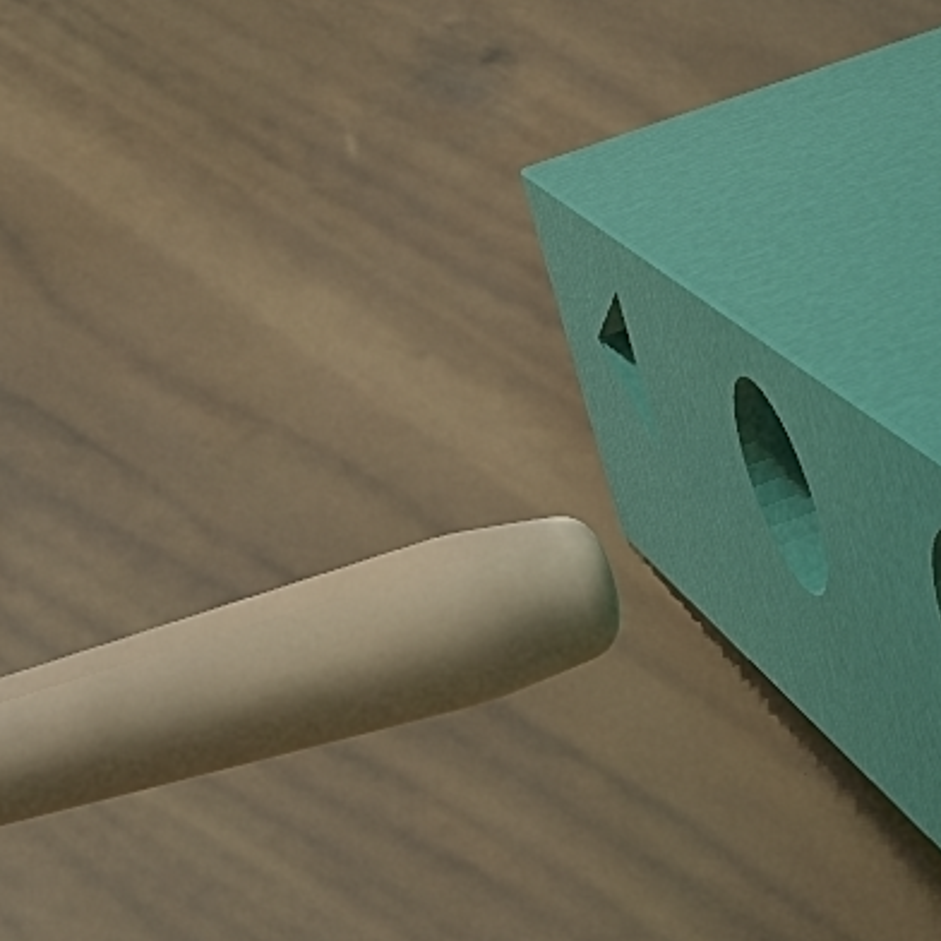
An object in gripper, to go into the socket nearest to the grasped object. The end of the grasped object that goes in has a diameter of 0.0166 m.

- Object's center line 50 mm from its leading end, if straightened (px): [118, 751]
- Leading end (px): [606, 578]
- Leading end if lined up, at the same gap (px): [600, 548]
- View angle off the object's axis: 78.9°

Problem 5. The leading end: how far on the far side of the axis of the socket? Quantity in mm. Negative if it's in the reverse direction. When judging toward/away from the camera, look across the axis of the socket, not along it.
2.6

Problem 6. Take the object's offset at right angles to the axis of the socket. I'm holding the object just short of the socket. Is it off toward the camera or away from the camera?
It's off away from the camera.

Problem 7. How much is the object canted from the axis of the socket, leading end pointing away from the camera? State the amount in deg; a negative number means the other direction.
1.3

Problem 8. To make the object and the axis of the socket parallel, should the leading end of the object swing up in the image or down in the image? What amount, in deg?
Up, 3.2°

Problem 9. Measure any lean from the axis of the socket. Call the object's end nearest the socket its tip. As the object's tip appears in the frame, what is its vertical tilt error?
Tip tilted down
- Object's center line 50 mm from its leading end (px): [109, 723]
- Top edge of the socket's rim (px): [739, 376]
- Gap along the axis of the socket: 18.7 mm
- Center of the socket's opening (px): [779, 485]
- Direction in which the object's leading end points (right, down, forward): [0.95, -0.27, 0.14]
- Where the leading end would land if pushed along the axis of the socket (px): [783, 515]
